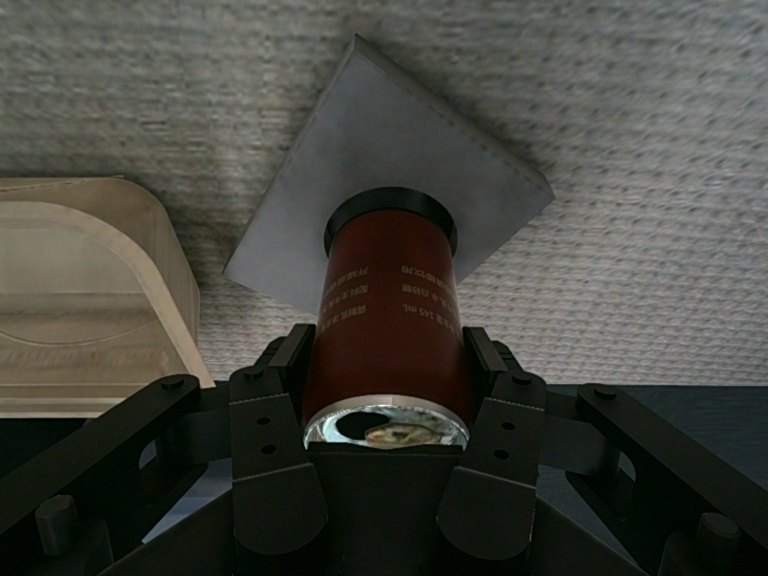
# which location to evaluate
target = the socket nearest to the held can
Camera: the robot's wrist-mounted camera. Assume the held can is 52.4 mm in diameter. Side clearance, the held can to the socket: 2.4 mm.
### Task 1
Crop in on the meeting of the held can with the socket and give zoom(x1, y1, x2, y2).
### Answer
zoom(180, 50, 630, 500)
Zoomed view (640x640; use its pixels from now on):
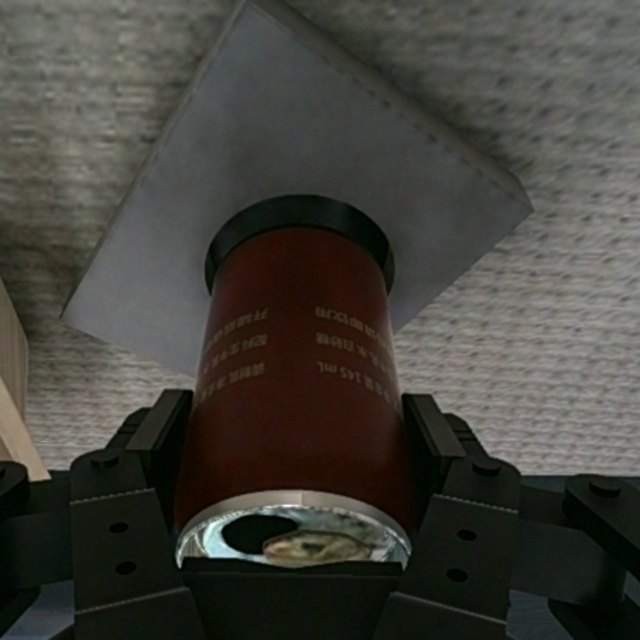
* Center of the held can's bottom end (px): (299, 294)
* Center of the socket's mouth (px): (299, 277)
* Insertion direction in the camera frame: [0.00, -0.70, 0.71]
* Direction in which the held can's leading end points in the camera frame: [0.02, -0.69, 0.72]
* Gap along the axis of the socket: 0.0012 m
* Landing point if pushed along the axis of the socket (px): (299, 291)
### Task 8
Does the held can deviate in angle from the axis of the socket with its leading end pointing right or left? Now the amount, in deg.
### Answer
1° right
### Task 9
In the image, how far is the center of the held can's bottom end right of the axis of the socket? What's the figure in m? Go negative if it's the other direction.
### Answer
-0.0002
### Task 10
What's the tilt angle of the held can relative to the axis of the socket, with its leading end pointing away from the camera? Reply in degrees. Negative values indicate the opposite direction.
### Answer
+1
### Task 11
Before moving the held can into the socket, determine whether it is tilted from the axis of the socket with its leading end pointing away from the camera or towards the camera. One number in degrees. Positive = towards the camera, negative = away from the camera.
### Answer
-1
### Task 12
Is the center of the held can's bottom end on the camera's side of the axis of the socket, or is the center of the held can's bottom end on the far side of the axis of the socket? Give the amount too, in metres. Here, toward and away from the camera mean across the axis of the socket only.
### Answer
0.0056 m to the far side
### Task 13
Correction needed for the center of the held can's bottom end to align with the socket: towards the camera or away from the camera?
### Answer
Towards
